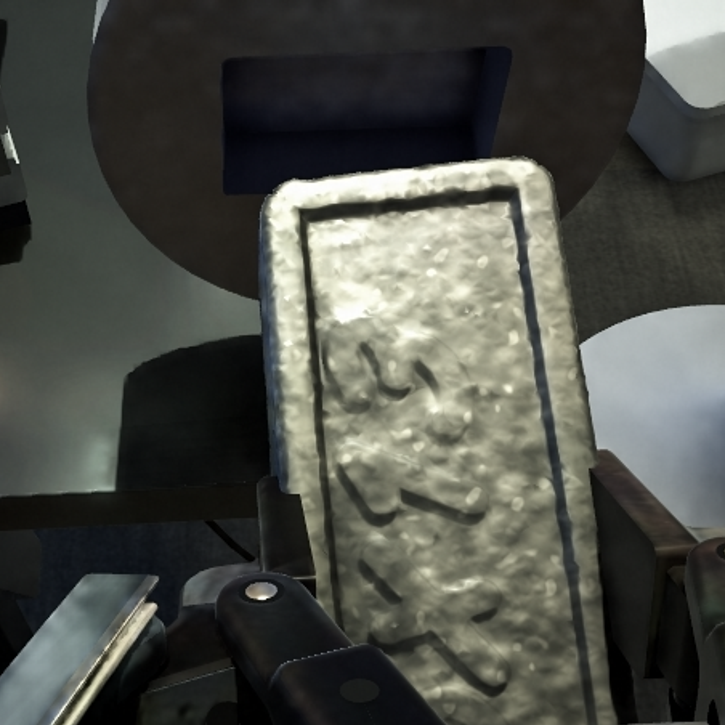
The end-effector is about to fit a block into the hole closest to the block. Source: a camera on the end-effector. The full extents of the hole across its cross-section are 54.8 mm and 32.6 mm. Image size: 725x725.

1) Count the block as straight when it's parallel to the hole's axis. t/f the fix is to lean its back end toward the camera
true
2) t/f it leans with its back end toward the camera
false
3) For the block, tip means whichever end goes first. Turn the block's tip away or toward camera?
away
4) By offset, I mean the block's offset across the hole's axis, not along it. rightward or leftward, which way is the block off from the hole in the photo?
rightward
